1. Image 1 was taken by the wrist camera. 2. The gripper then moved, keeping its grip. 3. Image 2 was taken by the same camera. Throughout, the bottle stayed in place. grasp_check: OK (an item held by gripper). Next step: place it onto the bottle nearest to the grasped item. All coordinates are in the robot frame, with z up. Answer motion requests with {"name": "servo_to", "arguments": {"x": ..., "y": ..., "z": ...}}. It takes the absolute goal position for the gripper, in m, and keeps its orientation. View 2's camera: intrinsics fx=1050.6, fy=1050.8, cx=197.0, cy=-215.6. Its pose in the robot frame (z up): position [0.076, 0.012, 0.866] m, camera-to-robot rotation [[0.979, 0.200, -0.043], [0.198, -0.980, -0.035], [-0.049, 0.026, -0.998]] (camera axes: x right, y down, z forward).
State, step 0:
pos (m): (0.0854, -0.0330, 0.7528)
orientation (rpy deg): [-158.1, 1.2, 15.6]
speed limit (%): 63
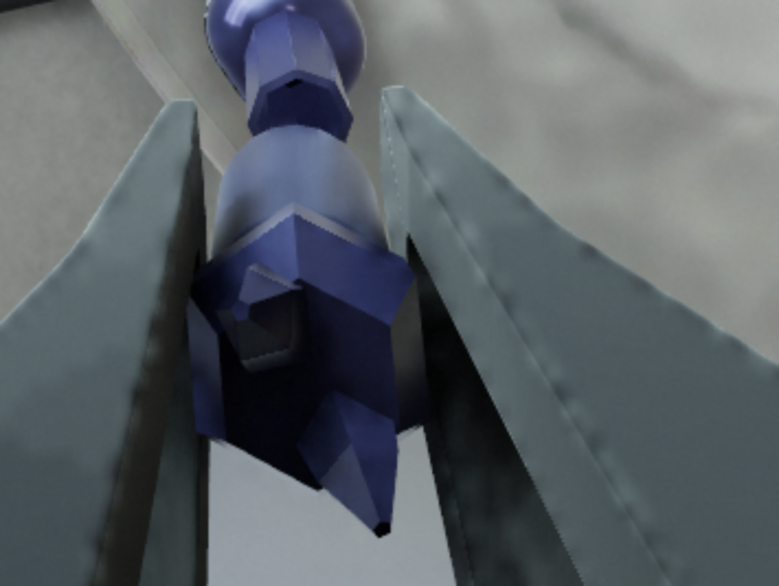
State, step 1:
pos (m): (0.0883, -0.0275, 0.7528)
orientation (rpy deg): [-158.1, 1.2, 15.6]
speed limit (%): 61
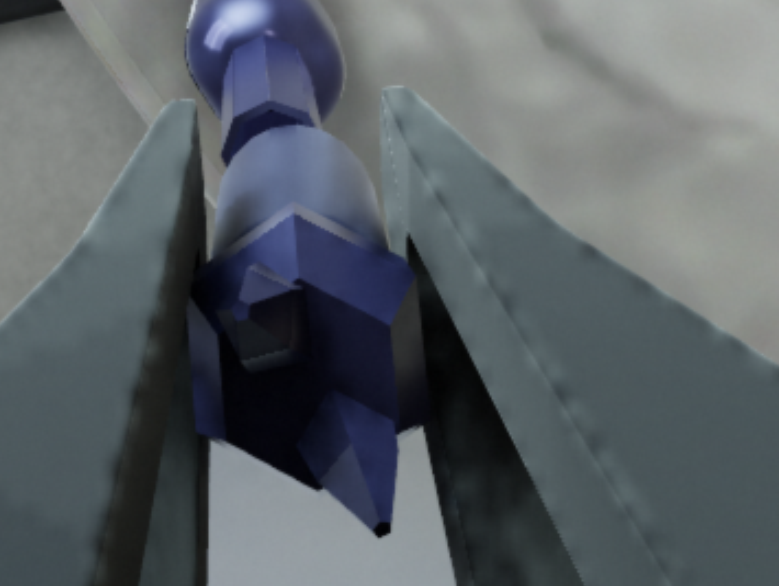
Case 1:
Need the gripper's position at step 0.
(0.0854, -0.0330, 0.7528)
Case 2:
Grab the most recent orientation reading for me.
[-158.1, 1.2, 15.6]
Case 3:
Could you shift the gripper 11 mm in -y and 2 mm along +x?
{"name": "servo_to", "arguments": {"x": 0.0903, "y": -0.0385, "z": 0.7528}}
